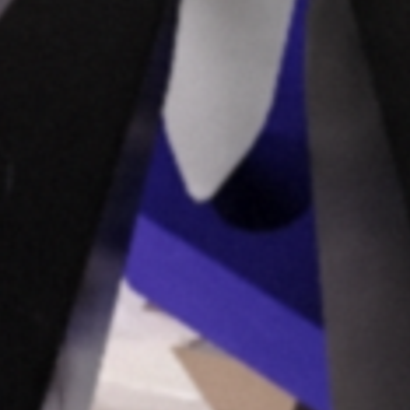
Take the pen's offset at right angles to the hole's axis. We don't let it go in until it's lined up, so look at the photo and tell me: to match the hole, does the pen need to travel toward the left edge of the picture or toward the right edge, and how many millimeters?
Toward the right edge, 6.9 mm
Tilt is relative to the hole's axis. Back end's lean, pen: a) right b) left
a
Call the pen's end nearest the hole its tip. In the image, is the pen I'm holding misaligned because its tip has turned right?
No
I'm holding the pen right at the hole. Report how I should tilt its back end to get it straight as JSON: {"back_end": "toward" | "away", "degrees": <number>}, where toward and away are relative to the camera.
{"back_end": "away", "degrees": 5}
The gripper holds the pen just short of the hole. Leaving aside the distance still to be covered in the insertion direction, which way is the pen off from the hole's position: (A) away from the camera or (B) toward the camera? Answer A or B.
B
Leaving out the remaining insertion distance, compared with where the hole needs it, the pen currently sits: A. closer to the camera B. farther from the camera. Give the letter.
A
